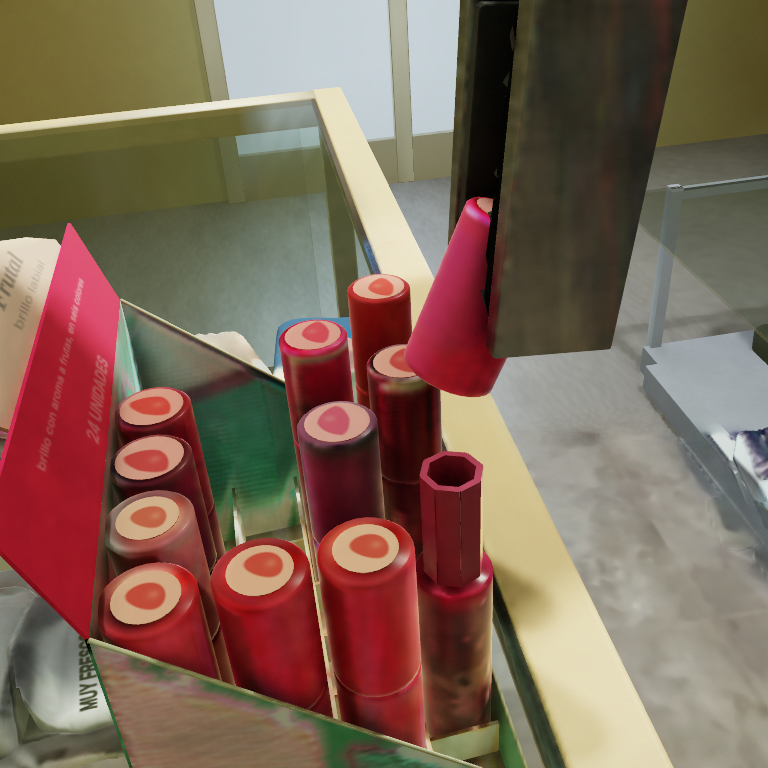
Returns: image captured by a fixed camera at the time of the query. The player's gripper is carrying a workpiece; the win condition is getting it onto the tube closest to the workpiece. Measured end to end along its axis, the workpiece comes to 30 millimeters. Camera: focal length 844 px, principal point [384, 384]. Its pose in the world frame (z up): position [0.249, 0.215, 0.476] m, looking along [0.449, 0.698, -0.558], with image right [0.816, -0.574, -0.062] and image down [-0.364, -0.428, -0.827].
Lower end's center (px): [447, 371]
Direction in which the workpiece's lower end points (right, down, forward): [-0.34, 0.83, 0.45]
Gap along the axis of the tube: 25.0 mm
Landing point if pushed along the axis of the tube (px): [449, 479]
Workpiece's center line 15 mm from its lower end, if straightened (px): [445, 297]
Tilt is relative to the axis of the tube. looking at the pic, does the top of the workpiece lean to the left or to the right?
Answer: right
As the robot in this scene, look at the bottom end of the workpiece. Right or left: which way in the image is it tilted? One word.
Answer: left
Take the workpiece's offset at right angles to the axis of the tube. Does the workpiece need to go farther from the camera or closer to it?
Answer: Farther from the camera, by 2.6 mm.
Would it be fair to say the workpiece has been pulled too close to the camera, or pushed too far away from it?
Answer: pulled
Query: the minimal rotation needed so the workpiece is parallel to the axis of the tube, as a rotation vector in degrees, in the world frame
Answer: [-9, -22, 0]
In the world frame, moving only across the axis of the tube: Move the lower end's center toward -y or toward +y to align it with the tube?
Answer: +y
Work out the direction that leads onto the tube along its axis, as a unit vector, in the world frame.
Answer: [0.00, 0.00, -1.00]
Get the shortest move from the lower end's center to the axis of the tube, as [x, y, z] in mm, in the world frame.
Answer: [1.9, 1.9, 0.0]
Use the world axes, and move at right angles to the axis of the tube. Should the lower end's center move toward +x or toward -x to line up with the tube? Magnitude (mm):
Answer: +x, 1.9 mm
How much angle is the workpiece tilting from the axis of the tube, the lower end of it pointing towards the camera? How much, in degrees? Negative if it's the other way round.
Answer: 7.1
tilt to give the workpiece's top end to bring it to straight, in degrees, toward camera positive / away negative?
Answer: +7.1°
